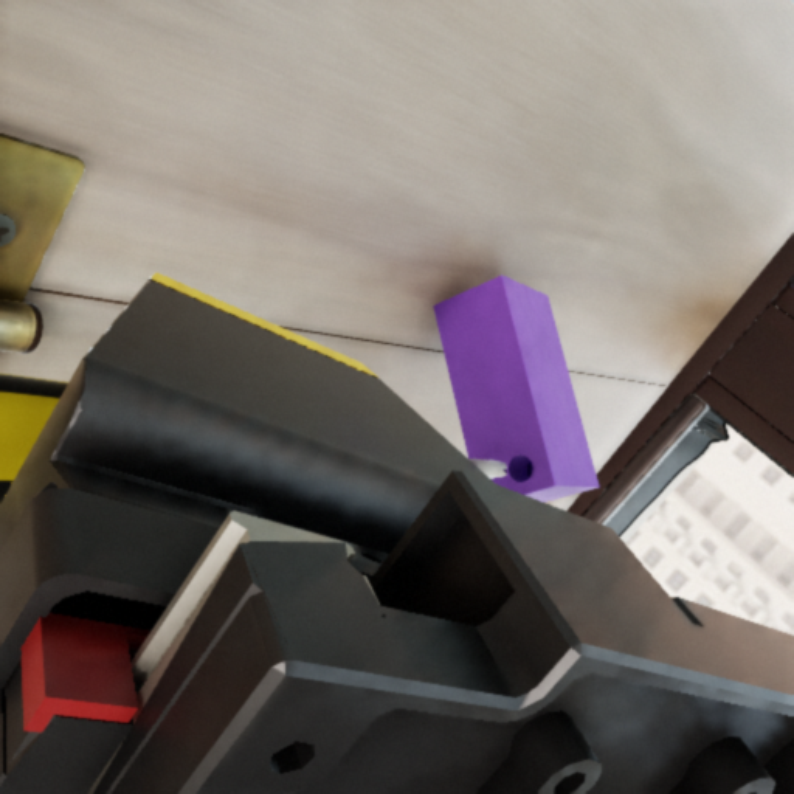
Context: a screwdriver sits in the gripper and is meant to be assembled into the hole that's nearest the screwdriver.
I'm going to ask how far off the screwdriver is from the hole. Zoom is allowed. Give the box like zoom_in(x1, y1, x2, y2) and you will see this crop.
zoom_in(440, 380, 600, 540)
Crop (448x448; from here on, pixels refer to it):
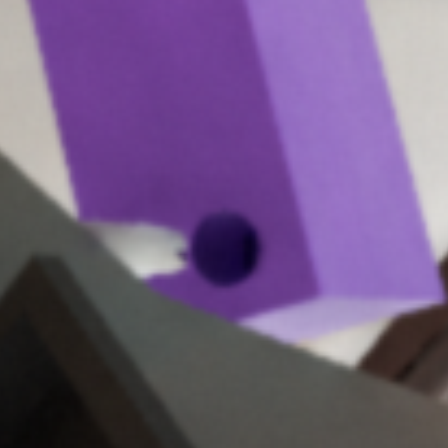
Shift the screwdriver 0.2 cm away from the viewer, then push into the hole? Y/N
Yes. It's already straight, so go ahead.
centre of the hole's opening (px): [225, 248]
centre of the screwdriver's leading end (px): [180, 252]
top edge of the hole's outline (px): [226, 210]
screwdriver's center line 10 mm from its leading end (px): [135, 249]
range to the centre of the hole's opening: 26.7 cm
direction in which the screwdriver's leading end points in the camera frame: [0.55, 0.10, 0.83]
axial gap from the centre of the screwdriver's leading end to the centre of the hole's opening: 1.3 cm
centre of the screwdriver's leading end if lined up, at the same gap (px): [167, 244]
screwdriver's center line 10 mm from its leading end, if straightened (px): [134, 249]
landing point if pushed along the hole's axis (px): [237, 255]
